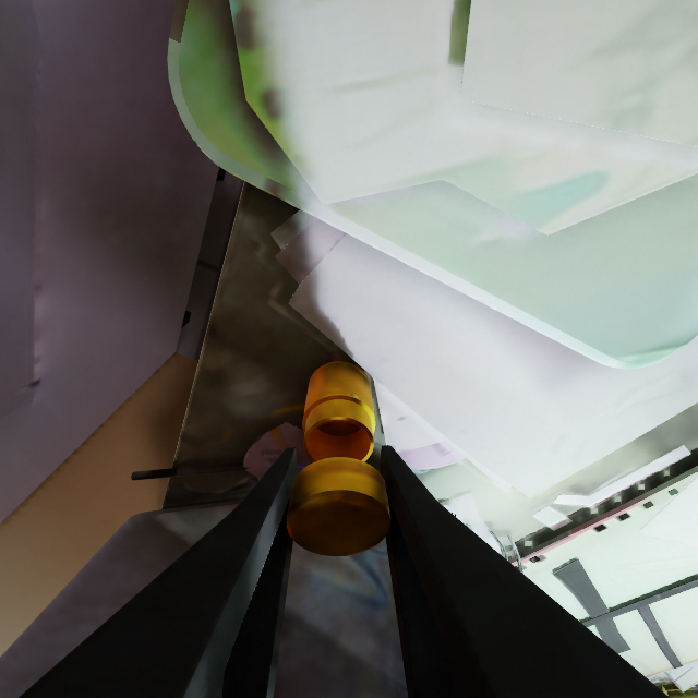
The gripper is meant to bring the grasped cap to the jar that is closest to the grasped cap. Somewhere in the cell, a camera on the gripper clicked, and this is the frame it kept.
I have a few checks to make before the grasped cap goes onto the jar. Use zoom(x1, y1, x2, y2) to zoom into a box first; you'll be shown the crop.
zoom(260, 390, 430, 560)
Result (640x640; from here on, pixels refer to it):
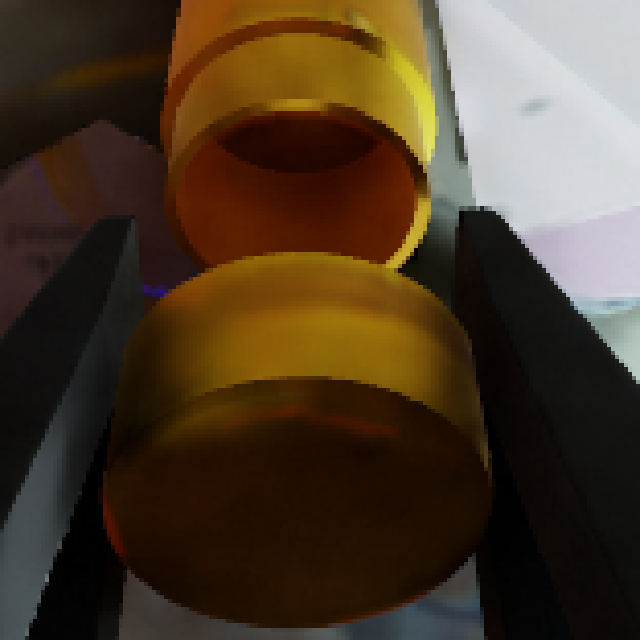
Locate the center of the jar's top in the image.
(297,206)
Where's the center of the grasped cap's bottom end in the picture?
(298,384)
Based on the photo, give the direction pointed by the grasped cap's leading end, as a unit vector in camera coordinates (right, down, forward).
[-0.03, -0.45, 0.89]
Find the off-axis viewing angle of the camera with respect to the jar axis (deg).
43°
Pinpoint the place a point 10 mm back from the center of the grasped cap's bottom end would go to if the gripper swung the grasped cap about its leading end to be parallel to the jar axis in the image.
(296,501)
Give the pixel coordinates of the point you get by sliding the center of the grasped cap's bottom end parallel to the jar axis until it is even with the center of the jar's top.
(300,225)
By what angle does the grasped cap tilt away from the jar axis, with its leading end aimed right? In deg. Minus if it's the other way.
-1
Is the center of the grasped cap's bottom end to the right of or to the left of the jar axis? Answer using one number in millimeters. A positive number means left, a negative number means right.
-0.3
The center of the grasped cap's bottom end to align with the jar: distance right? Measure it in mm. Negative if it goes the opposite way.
-0.3
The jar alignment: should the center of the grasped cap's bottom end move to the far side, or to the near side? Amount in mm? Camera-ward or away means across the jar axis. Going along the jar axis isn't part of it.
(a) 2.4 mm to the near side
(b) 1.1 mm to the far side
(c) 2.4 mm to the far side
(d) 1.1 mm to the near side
a
